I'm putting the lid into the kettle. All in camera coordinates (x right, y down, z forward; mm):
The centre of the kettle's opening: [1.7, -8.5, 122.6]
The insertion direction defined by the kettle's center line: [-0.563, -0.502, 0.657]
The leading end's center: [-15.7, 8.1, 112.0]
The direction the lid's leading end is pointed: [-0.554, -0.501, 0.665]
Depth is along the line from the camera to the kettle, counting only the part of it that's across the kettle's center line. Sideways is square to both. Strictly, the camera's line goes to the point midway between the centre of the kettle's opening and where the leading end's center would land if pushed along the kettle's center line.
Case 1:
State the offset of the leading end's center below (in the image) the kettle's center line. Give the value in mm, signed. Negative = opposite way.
+24
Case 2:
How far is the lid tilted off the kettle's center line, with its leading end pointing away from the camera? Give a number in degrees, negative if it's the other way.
+1
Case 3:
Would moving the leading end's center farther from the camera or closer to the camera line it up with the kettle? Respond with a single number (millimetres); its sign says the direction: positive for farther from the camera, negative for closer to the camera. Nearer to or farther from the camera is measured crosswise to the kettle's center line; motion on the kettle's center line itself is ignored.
+8
